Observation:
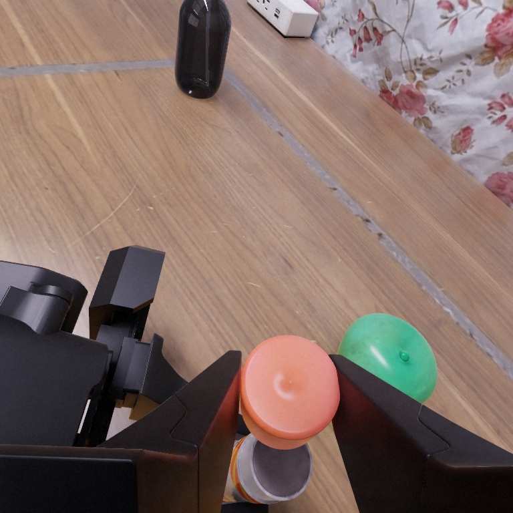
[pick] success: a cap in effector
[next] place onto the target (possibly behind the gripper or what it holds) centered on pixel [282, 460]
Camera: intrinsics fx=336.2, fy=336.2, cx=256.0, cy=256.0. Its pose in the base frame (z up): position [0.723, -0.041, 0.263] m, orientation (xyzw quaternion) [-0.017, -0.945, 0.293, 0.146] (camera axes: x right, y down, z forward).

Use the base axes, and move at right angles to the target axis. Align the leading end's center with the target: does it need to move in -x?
Yes

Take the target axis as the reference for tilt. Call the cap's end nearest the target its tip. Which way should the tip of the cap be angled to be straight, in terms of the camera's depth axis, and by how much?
Toward the camera, 13°

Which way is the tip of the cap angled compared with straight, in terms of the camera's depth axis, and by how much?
Away from the camera, 13°

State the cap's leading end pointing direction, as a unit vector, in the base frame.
[-0.24, 0.01, -0.97]

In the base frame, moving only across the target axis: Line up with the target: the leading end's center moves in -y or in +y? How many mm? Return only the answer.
15.2 mm +y

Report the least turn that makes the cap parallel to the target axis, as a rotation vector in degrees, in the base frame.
[-1, -14, 0]

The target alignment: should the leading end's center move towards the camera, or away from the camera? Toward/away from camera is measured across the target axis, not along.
Away

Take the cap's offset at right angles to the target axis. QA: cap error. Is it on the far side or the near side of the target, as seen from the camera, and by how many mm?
Near side, 3.0 mm
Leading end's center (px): [282, 401]
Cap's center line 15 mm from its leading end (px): [287, 390]
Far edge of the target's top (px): [309, 446]
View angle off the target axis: 20 degrees
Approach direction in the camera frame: [-0.27, 0.56, 0.79]
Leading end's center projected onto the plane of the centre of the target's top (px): [258, 417]
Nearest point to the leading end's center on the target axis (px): [312, 452]
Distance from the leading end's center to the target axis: 16.8 mm
